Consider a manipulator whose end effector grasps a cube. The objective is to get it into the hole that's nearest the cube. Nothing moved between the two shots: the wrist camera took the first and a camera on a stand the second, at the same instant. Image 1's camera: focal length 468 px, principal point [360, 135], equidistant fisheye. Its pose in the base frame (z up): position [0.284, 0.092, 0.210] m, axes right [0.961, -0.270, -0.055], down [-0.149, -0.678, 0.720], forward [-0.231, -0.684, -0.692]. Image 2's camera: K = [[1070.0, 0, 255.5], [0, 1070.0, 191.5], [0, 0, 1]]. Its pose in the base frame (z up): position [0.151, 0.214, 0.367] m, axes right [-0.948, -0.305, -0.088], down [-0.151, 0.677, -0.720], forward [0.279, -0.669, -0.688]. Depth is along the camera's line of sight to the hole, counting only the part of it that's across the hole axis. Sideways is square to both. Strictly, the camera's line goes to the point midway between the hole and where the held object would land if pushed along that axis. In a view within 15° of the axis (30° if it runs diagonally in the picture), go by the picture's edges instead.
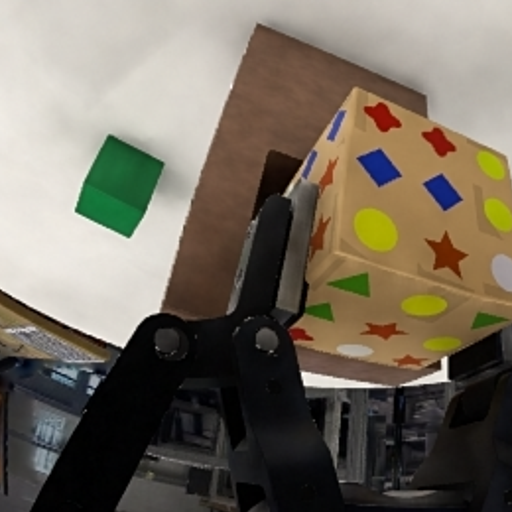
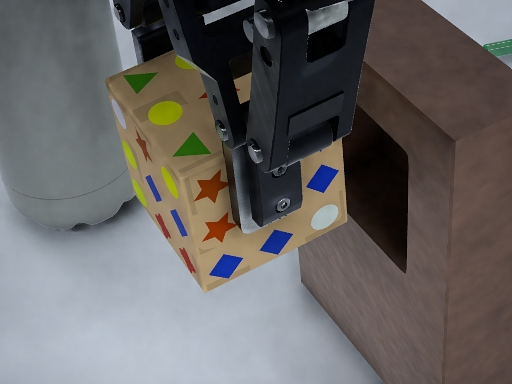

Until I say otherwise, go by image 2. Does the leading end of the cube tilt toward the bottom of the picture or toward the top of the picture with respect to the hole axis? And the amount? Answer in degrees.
1° up
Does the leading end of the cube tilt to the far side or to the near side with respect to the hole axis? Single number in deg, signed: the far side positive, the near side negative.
-2
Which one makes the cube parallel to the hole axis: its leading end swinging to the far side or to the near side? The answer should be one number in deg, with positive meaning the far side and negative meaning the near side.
2
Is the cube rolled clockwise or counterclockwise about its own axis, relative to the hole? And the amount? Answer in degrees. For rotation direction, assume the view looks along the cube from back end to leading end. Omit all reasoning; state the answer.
2° clockwise
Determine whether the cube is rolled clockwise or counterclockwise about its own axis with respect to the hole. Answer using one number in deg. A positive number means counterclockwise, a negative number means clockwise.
-2
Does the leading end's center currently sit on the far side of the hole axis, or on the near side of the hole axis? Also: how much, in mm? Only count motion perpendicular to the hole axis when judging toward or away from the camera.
20.9 mm to the near side
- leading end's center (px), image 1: [346, 282]
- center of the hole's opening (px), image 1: [325, 228]
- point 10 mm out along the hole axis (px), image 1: [335, 216]
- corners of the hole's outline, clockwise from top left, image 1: [267, 147], [391, 191], [389, 313], [239, 273]
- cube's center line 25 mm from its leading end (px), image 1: [384, 247]
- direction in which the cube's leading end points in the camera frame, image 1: [-0.46, 0.62, 0.63]
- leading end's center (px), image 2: [302, 118]
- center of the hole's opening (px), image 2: [358, 168]
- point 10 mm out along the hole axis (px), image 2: [334, 179]
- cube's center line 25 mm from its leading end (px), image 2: [235, 149]
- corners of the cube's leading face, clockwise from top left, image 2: [253, 14], [341, 101], [350, 222], [270, 132]
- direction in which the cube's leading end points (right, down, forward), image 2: [0.87, -0.42, 0.27]
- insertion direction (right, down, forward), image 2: [0.87, -0.39, 0.30]
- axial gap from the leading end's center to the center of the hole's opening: 19.9 mm
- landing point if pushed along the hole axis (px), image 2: [353, 96]
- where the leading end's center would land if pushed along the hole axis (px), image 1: [322, 301]
